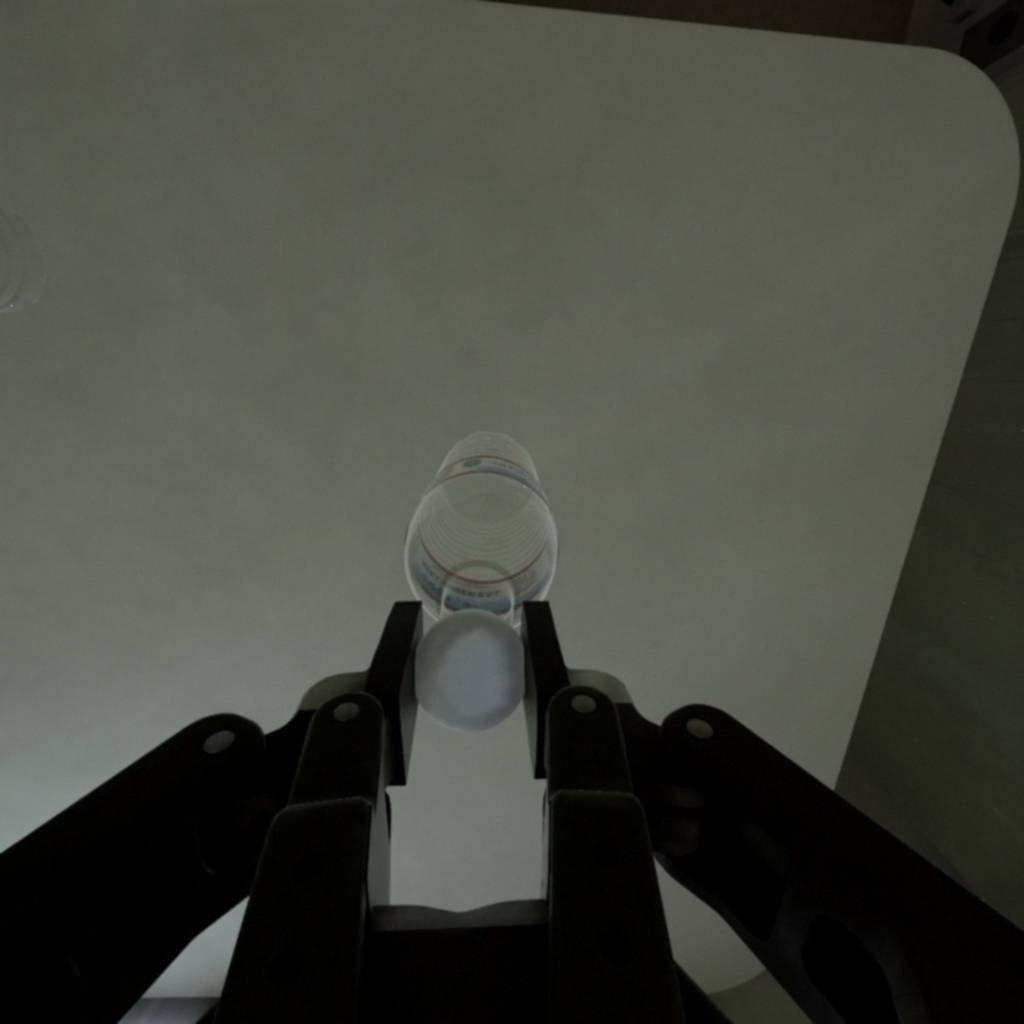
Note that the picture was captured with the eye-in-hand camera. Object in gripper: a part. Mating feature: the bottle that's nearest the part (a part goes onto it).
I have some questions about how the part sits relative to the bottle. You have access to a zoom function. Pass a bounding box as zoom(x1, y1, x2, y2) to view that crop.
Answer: zoom(380, 560, 580, 760)
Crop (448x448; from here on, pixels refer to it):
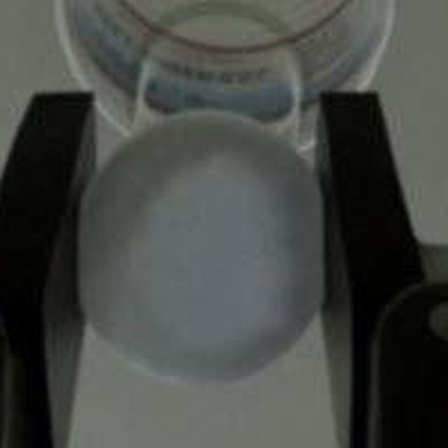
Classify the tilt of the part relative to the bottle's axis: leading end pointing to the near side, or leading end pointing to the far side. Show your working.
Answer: If it were straight, the part would be seen about 35° from end-on
It's seen about 8° from end-on
Its back end leans 35 - 8 = 27° to the near side, so its leading end points to the far side
Answer: far side
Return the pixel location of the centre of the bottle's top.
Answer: (217, 124)
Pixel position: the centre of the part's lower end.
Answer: (205, 235)
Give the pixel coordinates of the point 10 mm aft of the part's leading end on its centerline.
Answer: (202, 249)
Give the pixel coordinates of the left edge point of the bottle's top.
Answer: (134, 120)
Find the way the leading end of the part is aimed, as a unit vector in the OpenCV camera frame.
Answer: [-0.06, 0.16, 0.99]
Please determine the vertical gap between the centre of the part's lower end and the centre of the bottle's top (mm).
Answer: 25.0 mm
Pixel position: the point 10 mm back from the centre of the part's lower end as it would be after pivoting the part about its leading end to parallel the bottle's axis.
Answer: (201, 291)
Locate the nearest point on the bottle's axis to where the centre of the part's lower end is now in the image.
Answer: (210, 234)
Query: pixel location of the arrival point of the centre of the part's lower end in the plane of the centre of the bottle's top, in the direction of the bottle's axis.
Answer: (212, 126)
